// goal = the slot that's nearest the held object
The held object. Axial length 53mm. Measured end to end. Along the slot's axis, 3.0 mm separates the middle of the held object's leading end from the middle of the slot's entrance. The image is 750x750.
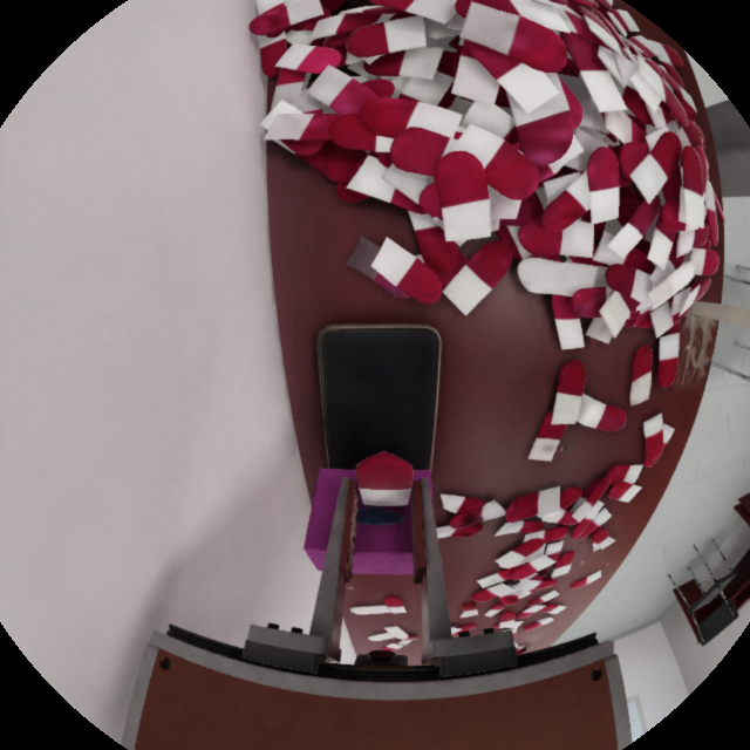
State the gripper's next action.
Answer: Swing the held object's back end 11° further from the camera, pivoting on its leading end. Shift the held object 0.008 m to the left and 0.006 m nearer to the camera. Then slide it straight in.
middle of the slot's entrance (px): (372, 515)
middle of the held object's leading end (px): (385, 501)
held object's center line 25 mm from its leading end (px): (384, 484)
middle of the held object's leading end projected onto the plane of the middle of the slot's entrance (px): (385, 504)
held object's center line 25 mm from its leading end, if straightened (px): (384, 475)
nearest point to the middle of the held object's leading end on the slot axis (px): (371, 512)
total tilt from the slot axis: 11°
